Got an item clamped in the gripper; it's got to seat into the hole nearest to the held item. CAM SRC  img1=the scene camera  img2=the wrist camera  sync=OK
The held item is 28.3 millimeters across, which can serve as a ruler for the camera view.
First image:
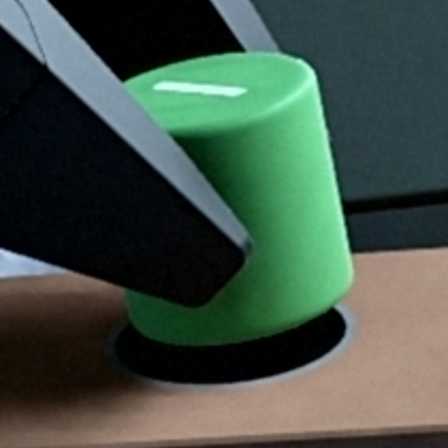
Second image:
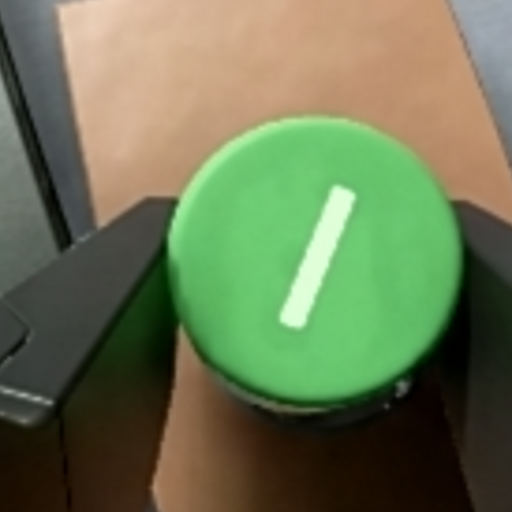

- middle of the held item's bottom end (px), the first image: [242, 303]
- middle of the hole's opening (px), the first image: [230, 336]
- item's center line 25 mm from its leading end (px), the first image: [204, 115]
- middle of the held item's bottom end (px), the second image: [299, 296]
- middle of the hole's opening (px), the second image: [321, 310]
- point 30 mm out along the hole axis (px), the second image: [345, 244]
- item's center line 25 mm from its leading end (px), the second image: [315, 262]
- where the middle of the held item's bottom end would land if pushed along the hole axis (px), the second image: [297, 302]
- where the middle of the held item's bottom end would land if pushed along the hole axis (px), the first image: [245, 327]

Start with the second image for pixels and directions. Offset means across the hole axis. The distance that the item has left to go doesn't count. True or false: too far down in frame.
False

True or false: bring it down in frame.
True

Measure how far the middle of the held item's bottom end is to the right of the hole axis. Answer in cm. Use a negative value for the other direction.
-0.3

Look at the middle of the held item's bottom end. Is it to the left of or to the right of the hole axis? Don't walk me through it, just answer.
left

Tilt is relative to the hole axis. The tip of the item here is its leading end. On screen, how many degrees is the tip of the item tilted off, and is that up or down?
5°, up

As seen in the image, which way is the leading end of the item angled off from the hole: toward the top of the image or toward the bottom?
top

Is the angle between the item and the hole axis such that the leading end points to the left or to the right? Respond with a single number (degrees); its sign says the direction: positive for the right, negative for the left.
0

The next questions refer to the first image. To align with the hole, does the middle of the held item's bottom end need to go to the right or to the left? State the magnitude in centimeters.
left, 0.2 cm

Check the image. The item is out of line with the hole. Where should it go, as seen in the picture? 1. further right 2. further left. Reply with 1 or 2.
2
